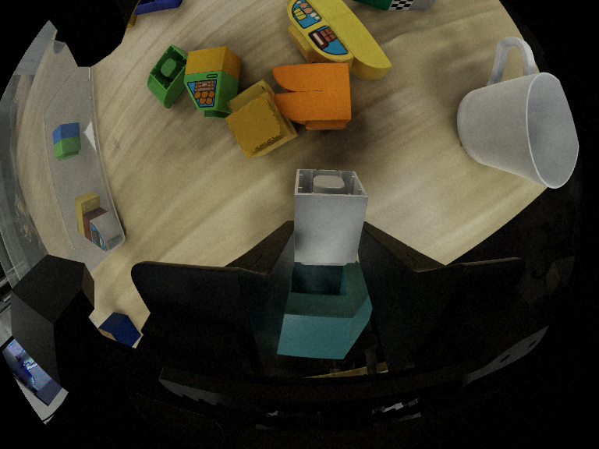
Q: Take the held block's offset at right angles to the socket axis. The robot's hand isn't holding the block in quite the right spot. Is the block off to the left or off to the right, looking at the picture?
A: It's off to the right.
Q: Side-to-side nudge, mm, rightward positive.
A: -3.2 mm
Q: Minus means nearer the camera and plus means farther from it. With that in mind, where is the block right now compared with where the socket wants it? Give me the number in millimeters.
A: +3.8 mm
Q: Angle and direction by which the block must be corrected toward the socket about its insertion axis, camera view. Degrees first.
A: 5° clockwise
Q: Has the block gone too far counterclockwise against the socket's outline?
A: Yes
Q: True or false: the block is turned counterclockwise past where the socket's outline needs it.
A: True
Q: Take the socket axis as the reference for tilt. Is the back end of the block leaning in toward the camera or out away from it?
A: toward
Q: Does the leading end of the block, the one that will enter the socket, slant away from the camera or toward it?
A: away
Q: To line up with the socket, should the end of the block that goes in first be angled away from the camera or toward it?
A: toward
